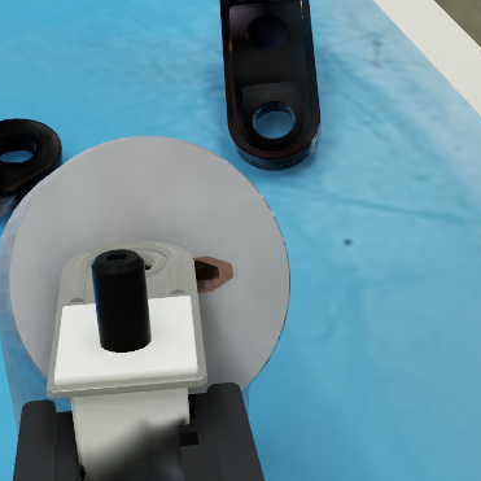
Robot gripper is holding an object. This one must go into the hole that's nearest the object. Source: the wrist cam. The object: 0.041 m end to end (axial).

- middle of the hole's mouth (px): [153, 281]
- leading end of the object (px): [128, 244]
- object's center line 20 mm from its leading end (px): [127, 306]
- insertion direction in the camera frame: [-0.24, 0.02, 0.97]

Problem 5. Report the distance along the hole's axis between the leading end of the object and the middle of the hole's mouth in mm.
Can't tell exactly when looking along the axis: probably 0 to 12 mm. A side view would help.
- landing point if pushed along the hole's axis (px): [127, 245]
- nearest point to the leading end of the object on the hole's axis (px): [154, 281]

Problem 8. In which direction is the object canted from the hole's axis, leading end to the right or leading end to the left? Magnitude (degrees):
11.5 degrees right

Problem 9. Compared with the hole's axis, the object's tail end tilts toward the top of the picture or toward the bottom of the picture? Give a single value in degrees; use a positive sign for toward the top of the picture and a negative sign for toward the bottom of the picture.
-25.3

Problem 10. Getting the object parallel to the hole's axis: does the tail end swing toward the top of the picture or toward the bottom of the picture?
up

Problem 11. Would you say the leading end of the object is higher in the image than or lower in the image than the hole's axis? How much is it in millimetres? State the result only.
5 mm higher
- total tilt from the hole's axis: 28.1 degrees
